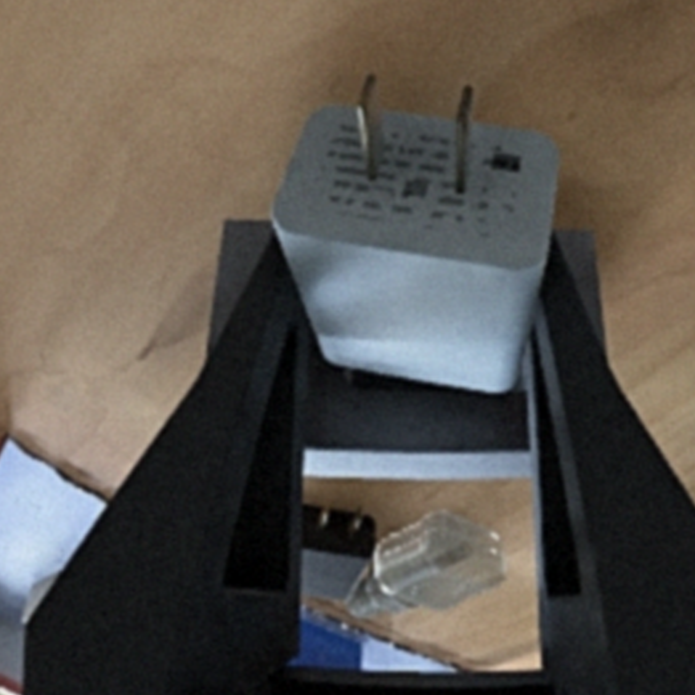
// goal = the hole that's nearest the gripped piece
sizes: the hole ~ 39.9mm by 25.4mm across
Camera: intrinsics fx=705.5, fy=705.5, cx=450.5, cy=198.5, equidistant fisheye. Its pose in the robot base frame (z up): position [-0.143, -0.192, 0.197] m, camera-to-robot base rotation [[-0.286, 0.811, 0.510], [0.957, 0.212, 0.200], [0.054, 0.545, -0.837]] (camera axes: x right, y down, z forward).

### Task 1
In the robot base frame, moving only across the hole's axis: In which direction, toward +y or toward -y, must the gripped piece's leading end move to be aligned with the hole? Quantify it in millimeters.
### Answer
+y, 3 mm
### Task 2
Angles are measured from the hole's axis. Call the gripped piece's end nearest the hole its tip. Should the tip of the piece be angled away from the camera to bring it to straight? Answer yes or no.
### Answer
yes
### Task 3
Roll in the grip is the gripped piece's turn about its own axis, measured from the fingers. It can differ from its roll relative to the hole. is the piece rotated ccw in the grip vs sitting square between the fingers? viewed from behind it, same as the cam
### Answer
no
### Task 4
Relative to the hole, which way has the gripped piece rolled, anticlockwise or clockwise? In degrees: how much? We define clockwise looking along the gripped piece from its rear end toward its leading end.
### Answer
clockwise, 11°
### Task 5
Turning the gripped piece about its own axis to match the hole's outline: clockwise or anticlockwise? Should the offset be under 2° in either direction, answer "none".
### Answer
anticlockwise
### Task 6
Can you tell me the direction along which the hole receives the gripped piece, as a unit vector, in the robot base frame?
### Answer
[0.87, 0.19, -0.45]
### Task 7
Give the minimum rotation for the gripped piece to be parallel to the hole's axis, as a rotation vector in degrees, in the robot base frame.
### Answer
[-3, 5, -4]
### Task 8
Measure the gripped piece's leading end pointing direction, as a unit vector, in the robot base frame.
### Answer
[0.89, 0.28, -0.36]
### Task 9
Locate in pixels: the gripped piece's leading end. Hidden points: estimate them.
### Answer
(427, 324)
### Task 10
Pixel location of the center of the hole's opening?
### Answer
(441, 332)
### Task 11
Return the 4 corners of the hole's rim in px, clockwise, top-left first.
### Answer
(347, 273), (532, 278), (540, 391), (342, 389)
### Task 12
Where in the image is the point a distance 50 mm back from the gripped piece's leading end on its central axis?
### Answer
(417, 169)
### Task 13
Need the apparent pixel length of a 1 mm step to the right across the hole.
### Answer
4.8
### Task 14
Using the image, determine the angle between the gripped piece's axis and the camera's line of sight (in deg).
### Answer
25°
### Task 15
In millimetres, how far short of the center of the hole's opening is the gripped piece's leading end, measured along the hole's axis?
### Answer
5 mm
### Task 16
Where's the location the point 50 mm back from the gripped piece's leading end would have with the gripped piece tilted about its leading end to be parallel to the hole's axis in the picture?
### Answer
(448, 197)
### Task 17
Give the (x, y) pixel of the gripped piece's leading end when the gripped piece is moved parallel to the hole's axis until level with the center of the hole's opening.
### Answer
(425, 333)
